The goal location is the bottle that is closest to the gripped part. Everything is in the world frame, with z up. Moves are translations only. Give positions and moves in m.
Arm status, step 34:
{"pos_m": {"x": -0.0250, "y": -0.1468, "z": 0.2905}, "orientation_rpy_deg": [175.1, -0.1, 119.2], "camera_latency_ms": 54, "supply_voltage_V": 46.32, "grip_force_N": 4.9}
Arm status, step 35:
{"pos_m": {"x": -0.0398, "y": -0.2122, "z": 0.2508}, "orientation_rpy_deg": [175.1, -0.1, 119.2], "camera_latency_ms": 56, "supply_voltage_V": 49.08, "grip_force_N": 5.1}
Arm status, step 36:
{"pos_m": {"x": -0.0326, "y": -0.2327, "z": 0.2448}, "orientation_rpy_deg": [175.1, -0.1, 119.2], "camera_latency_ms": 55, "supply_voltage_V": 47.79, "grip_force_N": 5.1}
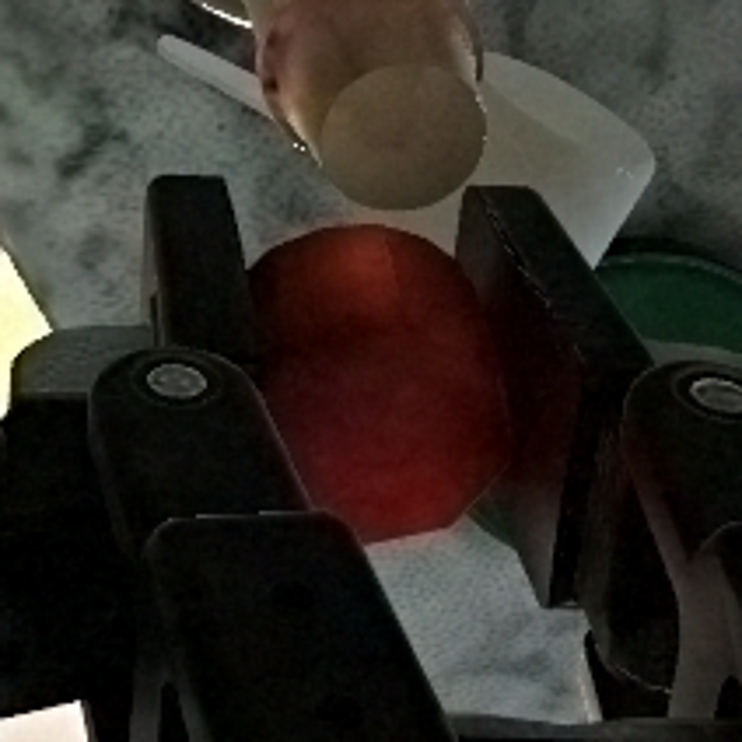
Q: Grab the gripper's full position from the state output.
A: {"x": -0.0326, "y": -0.2327, "z": 0.2448}
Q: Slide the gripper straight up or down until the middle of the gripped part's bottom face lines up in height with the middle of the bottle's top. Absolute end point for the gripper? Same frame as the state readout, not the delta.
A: {"x": -0.0326, "y": -0.2327, "z": 0.2124}
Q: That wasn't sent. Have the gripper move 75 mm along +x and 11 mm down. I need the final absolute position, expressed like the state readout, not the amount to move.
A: {"x": 0.0424, "y": -0.2327, "z": 0.2338}
